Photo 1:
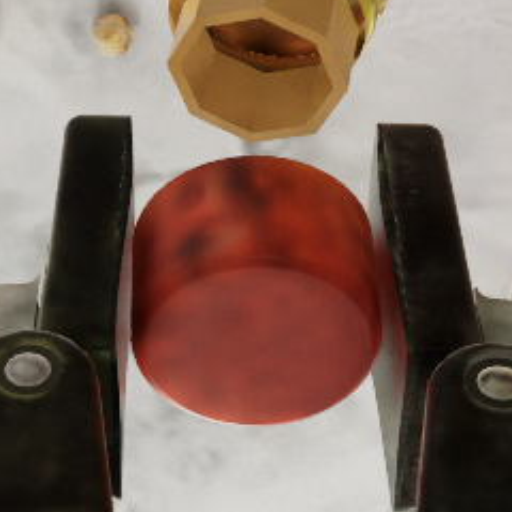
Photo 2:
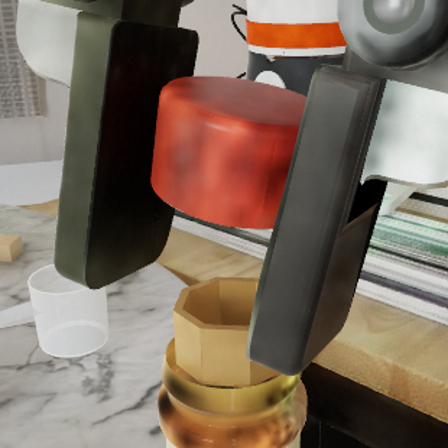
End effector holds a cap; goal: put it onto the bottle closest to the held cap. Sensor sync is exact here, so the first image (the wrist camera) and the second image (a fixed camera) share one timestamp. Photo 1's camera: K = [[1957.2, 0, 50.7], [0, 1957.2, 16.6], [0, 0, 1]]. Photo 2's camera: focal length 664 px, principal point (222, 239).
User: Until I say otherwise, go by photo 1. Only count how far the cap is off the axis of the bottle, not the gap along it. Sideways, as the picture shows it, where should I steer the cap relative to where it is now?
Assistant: Further left
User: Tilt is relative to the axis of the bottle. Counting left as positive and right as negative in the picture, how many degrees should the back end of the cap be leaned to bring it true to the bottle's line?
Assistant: 11°
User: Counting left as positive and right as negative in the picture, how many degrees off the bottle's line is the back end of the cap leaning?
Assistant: -11°
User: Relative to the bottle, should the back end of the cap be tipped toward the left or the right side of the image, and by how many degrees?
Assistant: Toward the left side, 11 degrees
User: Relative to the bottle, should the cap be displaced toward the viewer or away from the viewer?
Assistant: Toward the viewer
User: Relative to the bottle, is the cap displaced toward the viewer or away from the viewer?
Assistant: Away from the viewer
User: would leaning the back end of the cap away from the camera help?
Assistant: yes
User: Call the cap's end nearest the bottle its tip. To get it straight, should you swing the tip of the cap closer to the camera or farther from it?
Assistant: closer
